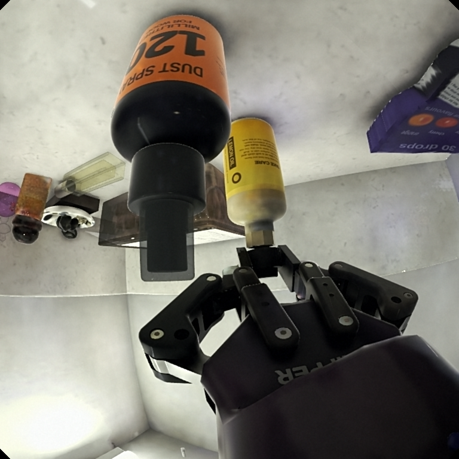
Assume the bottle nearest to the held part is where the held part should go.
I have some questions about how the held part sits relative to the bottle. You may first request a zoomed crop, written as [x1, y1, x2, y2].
[210, 220, 310, 320]
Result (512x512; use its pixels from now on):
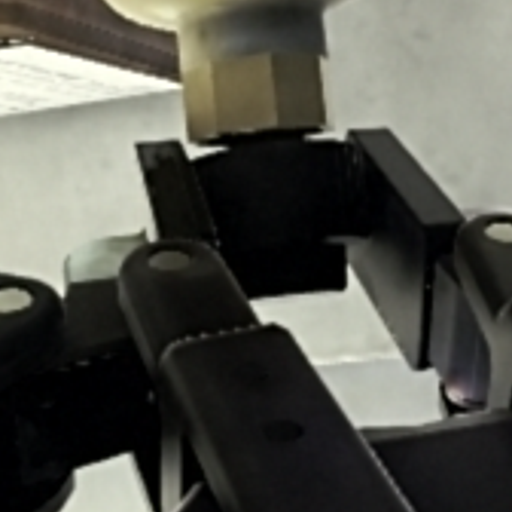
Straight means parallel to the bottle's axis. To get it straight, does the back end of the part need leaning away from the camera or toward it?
Away from the camera
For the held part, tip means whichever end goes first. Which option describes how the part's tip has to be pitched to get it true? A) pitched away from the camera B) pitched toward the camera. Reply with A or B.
B
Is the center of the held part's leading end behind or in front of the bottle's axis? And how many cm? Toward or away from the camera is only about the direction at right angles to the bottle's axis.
Unclear from this view: somewhere between 0.40 cm in front and 1.20 cm behind. A closer look or another angle would help.
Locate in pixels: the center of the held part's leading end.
(268, 159)
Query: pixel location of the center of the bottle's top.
(262, 137)
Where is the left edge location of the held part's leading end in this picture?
(176, 170)
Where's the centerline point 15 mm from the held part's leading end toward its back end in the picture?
(280, 261)
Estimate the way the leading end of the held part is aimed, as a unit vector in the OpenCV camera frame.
[-0.08, -0.95, 0.29]
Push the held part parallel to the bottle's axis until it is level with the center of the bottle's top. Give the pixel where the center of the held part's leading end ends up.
(266, 136)
